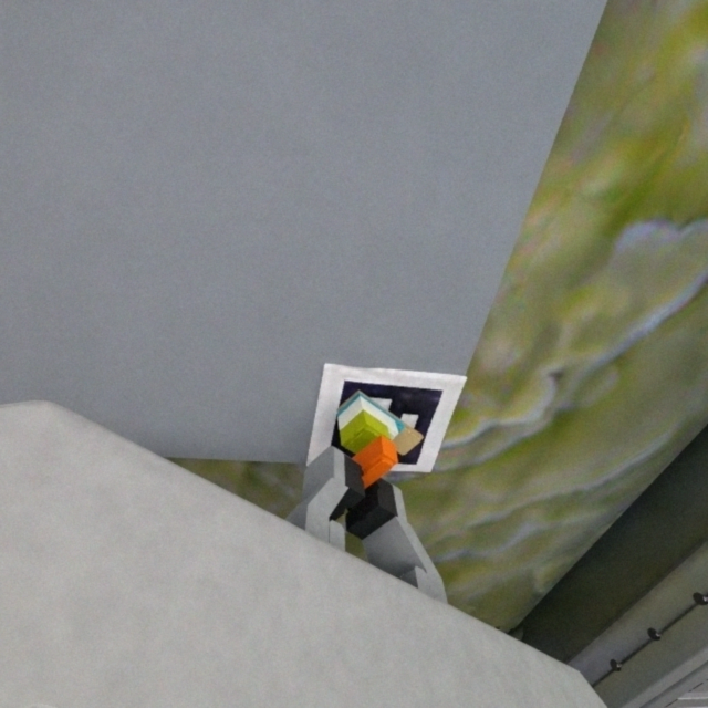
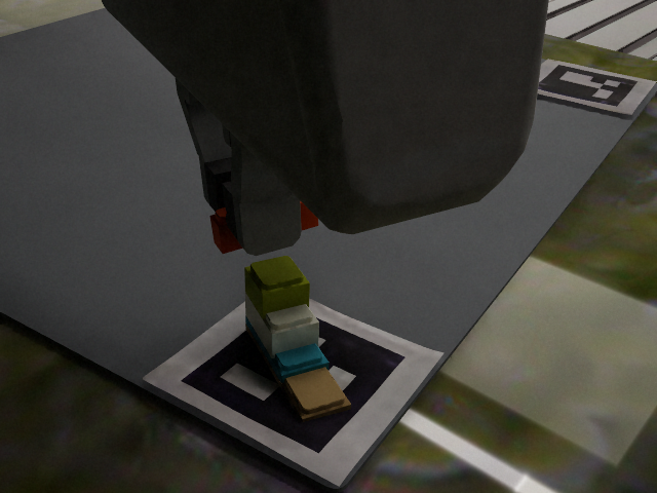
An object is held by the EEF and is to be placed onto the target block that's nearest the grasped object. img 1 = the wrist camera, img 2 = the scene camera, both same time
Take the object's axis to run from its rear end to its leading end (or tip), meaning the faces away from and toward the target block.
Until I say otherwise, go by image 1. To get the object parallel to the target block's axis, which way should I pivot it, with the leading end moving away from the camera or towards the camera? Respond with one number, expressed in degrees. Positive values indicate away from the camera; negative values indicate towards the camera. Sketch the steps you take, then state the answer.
Leading end at (360, 461)
10 mm back along its center line: (361, 481)
If it were straight, that would be at (364, 480)
The difference has a component of 0.1 px away from the camera
At about 1.83 px/mm, that's 0.1 / 1.83 = 0.1 mm
Its rear end leans asin(0.1 / 10) = 1° that way, so its leading end points towards the camera
=> +1
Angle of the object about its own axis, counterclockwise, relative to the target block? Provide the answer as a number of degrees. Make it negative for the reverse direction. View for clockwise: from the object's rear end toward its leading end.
+1
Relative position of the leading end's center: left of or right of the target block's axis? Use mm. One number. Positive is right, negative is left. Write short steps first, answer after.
Leading end at (360, 461), target block at (367, 445)
Gap along the axis ≈ 10.6 mm
Pushed straight on, it lands at (357, 442)
Its miss has a component of 9.2 px left
Scale that way ≈ 2.32 px/mm
Offset = 9.2 / 2.32 = 4.0 mm
=> -4.0
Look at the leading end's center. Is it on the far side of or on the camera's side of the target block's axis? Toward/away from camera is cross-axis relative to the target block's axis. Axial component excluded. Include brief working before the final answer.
Image 1: leading end at (360, 461), target block at (367, 445)
Image 2: leading end at (267, 234), target block at (276, 269)
Let g be the gap along the axis, d the offset away from image 1's camera, and s the offset to the right in image 1
s ≈ -3.9 mm
In image 1 it looks 5.4 mm out along the axis: 0.69 g + 0.72 d + 0.01 s = 5.4
In image 2 it looks 10.9 mm out along the axis: 0.83 g - 0.54 d - 0.16 s = 10.9
Solving: g = 10.7 mm, d = -2.7 mm
=> camera's side
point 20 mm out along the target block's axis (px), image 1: (374, 482)
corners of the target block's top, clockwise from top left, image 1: (344, 448), (366, 428), (389, 443), (367, 462)
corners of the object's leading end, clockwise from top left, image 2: (214, 242), (308, 215), (318, 225), (222, 254)
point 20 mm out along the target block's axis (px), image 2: (276, 213)
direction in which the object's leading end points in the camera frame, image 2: [0.06, 0.85, 0.52]
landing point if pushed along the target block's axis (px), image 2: (267, 263)
